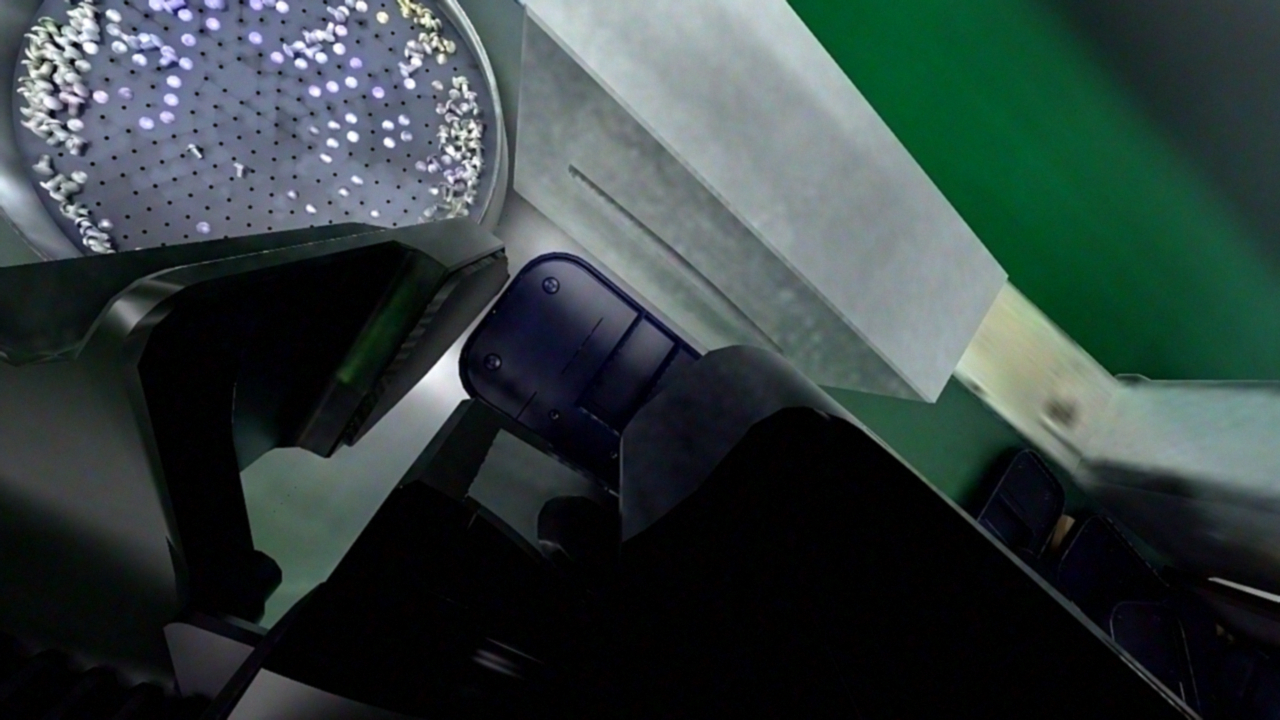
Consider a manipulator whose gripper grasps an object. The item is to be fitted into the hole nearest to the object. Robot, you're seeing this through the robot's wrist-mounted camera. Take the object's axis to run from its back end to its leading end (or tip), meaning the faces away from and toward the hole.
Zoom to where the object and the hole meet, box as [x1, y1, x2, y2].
[430, 90, 940, 600]
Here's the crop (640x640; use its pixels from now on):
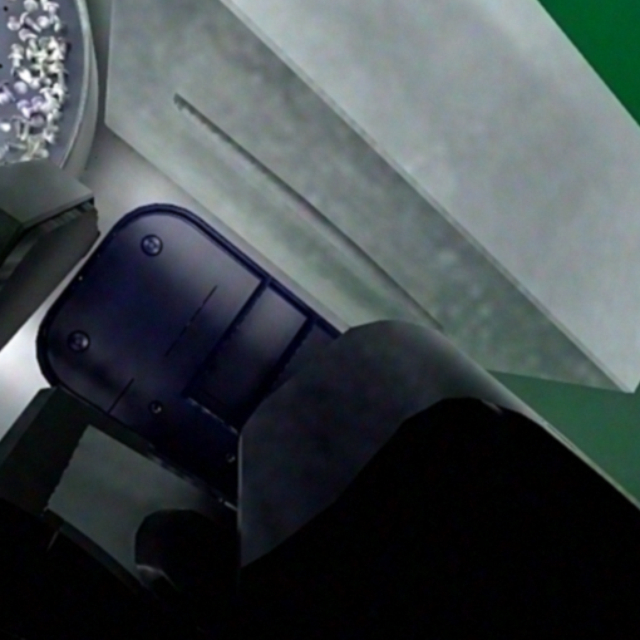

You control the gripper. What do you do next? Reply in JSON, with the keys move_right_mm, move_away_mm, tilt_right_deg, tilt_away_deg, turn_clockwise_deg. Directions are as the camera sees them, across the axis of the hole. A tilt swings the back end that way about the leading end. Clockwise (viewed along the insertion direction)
{"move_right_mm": -2.1, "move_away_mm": -6.6, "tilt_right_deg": 0, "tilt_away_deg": 1, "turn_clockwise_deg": 0}

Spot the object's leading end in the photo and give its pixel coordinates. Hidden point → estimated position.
[292, 293]

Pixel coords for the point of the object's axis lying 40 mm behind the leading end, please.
[174, 462]

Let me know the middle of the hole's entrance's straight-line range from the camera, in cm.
10.4 cm

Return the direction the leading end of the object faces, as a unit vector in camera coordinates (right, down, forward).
[0.56, -0.81, 0.14]

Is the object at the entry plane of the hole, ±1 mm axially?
No

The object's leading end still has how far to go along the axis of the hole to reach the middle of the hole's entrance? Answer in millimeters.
12.6 mm

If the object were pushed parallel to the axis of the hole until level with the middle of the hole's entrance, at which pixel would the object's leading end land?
[327, 243]

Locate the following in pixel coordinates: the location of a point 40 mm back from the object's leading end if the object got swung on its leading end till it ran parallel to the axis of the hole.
[173, 461]

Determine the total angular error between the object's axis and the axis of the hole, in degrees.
1 degree
